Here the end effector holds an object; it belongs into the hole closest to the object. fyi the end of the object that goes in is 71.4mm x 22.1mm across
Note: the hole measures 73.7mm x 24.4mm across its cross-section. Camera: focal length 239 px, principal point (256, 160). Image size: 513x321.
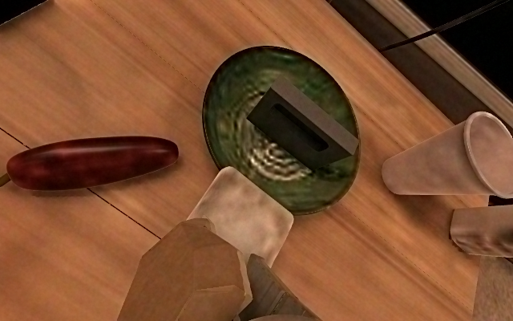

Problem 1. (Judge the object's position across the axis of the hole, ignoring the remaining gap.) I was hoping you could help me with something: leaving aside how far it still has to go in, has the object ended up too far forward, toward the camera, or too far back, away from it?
forward
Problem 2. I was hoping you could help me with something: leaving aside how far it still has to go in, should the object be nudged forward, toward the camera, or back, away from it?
back
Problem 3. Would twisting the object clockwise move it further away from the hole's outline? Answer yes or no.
Yes
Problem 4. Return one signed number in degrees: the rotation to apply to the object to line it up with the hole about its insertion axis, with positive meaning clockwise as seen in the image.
-5
